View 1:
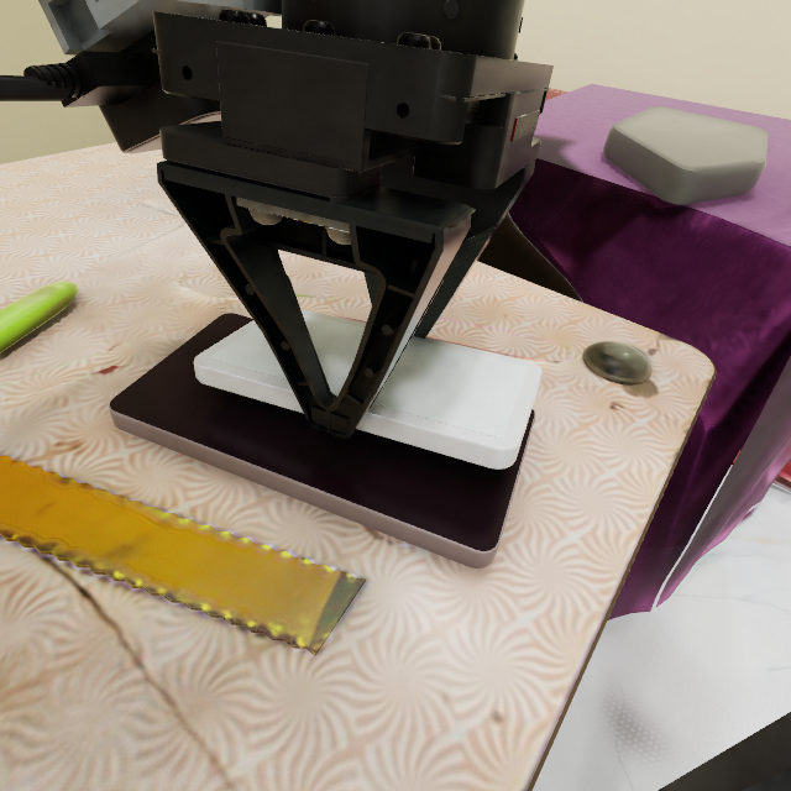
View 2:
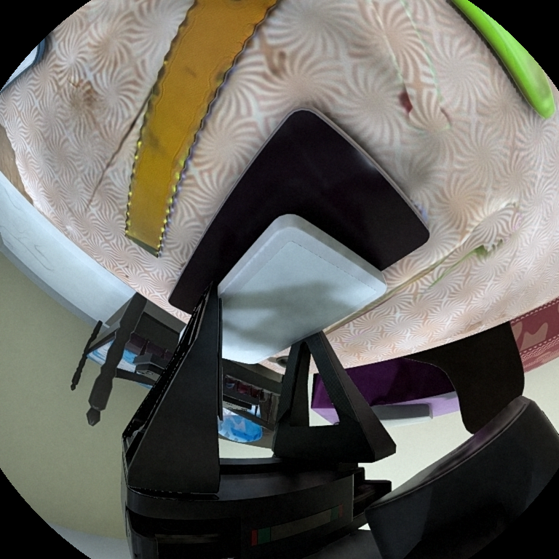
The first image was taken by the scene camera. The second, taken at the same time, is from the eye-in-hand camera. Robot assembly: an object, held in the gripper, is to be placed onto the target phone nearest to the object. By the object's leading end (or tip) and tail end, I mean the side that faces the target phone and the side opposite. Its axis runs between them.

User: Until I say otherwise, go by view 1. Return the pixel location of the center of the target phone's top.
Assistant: (330, 406)
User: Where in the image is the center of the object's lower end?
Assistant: (371, 381)
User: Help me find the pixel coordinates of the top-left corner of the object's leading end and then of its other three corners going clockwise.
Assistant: (188, 381), (280, 320), (540, 382), (511, 475)
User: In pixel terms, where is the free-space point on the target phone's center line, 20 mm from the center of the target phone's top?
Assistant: (330, 362)
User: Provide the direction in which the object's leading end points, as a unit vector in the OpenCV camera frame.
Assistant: [-0.06, 0.84, 0.54]
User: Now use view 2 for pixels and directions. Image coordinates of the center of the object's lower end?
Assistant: (262, 312)
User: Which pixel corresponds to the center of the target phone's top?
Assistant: (265, 278)
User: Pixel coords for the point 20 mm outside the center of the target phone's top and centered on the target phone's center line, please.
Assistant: (258, 314)
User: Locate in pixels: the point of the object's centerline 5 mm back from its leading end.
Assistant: (262, 321)
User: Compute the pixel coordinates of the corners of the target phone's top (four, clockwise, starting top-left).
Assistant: (299, 98), (436, 238), (254, 343), (165, 303)
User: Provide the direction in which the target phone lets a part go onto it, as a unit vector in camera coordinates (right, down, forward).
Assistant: [0.12, -0.76, 0.64]
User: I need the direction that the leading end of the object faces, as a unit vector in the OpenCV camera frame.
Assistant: [-0.03, -0.78, 0.63]
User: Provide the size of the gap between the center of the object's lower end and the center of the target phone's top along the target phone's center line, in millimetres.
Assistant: 10.1
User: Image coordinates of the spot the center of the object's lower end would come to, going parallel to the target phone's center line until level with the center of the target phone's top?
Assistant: (265, 296)
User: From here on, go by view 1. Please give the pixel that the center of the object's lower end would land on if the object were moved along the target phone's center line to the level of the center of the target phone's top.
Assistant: (370, 402)
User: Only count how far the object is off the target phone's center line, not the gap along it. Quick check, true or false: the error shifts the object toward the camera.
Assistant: False
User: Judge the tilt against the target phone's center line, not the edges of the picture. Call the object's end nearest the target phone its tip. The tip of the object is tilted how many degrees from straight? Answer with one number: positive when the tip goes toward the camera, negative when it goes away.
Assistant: +9°
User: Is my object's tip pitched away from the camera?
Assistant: No.
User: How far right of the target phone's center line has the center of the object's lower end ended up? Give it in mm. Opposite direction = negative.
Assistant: +14.4
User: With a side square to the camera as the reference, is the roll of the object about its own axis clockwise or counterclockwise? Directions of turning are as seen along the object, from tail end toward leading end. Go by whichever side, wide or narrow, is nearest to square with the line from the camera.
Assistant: Clockwise
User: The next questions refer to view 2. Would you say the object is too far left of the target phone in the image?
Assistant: No
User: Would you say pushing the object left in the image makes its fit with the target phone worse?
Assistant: No
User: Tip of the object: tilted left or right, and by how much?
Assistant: Left by 9°
